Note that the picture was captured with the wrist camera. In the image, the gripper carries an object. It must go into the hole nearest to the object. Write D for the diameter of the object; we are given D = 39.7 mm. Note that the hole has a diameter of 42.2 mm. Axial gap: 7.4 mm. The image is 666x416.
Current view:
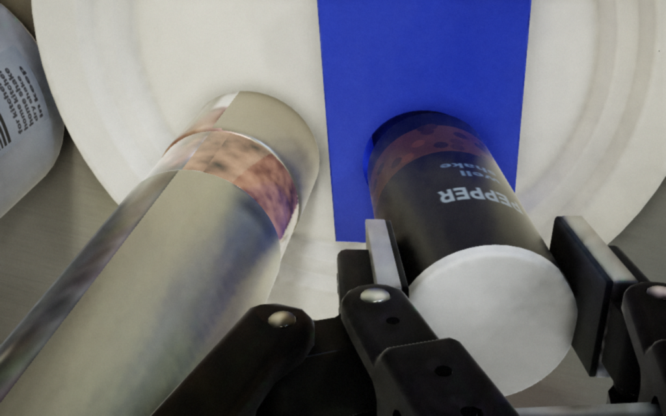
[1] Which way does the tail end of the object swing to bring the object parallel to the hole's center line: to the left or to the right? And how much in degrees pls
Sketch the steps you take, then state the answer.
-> Leading end at [427, 170]
50 mm back along its center line: [456, 246]
If it were straight, that would be at [415, 260]
The difference has a component of 38.4 px to the right
At about 3.82 px/mm, that's 38.4 / 3.82 = 10.1 mm
Its tail end leans asin(10.1 / 50) = 12° that way, so its leading end points to the left
Answer: 12 degrees left
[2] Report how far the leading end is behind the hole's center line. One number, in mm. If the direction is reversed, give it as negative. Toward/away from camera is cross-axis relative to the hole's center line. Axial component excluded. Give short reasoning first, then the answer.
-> Leading end at [427, 170], hole at [424, 167]
Gap along the axis ≈ 7.4 mm
Pushed straight in, it lands at [429, 159]
Its miss has a component of 9.0 px toward the viewer
Scale that way ≈ 2.6 px/mm
Offset = 9.0 / 2.6 = 3.5 mm
Answer: -3.5
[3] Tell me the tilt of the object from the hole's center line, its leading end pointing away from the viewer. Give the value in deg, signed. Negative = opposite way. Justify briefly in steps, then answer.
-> Leading end at [427, 170]
50 mm back along its center line: [456, 246]
If it were straight, that would be at [415, 260]
The difference has a component of 17.4 px toward the viewer
At about 3.05 px/mm, that's 17.4 / 3.05 = 5.7 mm
Its tail end leans asin(5.7 / 50) = 7° that way, so its leading end points away from the viewer
Answer: 7
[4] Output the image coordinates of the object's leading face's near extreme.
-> [434, 111]
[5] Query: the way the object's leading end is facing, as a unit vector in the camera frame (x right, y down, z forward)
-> [-0.03, -0.45, 0.89]
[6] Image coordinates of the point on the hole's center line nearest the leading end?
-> [422, 178]
